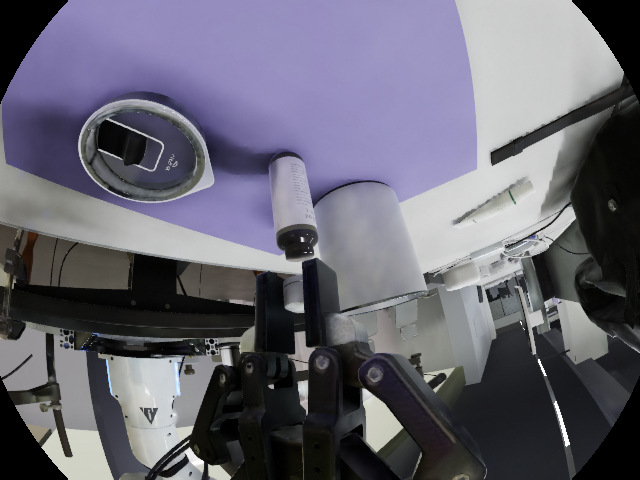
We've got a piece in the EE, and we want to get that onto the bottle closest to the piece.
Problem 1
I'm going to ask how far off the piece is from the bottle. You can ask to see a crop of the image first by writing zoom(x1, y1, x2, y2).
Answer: zoom(260, 210, 360, 310)
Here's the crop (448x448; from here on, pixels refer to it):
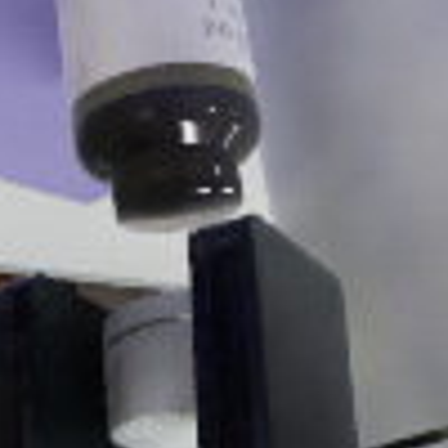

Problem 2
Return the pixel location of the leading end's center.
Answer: (199, 323)

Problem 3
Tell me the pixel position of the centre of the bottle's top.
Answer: (180, 210)

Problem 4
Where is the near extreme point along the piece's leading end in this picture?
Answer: (194, 284)

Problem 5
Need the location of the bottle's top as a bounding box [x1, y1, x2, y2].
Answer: [116, 185, 243, 233]

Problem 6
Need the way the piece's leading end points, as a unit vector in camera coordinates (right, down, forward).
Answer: [-0.08, -0.84, 0.53]

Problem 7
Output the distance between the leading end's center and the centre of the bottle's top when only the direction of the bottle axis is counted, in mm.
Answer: 16 mm

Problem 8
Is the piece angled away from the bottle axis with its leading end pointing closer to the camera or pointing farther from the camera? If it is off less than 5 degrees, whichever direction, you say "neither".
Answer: Farther

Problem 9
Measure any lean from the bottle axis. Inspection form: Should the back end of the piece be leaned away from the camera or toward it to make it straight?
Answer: The back end should be leaned 9° away from the camera.

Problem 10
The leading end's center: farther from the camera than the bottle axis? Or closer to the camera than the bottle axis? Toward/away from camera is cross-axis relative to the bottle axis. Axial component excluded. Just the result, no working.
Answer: Closer

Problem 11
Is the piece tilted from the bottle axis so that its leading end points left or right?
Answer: Right

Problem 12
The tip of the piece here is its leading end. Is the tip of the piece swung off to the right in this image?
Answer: Yes.
